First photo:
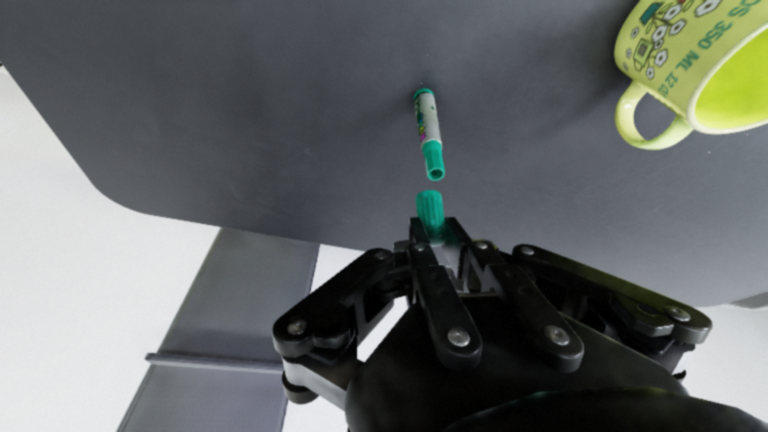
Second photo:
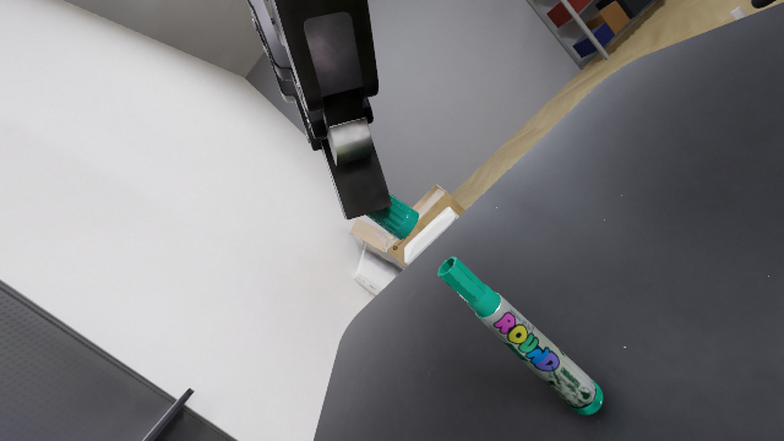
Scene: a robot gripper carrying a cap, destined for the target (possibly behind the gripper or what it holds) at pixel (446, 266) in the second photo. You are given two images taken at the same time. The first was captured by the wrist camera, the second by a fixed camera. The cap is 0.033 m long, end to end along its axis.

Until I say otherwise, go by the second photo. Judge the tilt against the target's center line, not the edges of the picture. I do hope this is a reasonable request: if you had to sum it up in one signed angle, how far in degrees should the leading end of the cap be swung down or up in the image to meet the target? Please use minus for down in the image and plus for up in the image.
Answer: -8°
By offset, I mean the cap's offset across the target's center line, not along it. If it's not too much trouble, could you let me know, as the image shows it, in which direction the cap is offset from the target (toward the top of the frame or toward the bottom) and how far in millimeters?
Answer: Toward the top of the frame, 1.6 mm
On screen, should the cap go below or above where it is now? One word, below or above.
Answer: below
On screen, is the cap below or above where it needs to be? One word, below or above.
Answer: above
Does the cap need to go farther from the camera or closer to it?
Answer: Closer to the camera, by 8.8 mm.
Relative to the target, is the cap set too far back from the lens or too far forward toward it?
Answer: Too far back from the lens, 8.8 mm.
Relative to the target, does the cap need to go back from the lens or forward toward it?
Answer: Forward toward the lens, 8.8 mm.
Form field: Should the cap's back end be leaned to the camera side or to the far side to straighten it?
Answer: The back end should be leaned 3° to the far side.
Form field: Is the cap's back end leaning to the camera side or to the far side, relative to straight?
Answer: The back end leans 3° to the camera side.
